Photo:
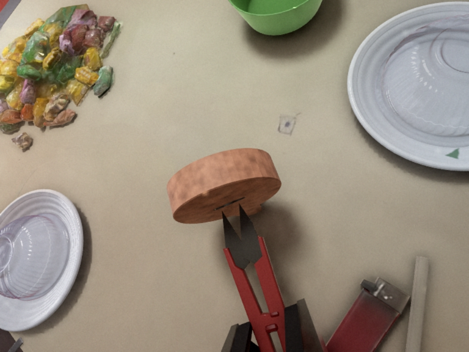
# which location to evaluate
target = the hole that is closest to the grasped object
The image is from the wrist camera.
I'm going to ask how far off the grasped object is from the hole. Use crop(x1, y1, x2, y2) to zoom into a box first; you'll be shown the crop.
crop(120, 110, 300, 290)
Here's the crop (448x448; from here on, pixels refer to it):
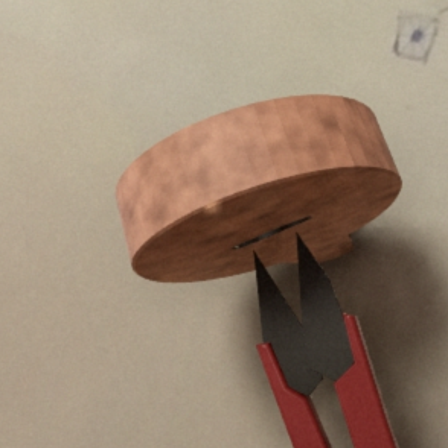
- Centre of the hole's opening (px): [271, 233]
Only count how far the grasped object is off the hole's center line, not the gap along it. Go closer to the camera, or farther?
Closer.
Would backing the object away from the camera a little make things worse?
Yes
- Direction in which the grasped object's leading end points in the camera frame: [-0.32, -0.88, 0.34]
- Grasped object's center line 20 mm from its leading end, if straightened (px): [300, 318]
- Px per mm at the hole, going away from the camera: 1.1
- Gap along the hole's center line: 0.0015 m
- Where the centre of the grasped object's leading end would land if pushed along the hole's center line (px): [273, 235]
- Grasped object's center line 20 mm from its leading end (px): [301, 318]
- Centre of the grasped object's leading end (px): [275, 241]
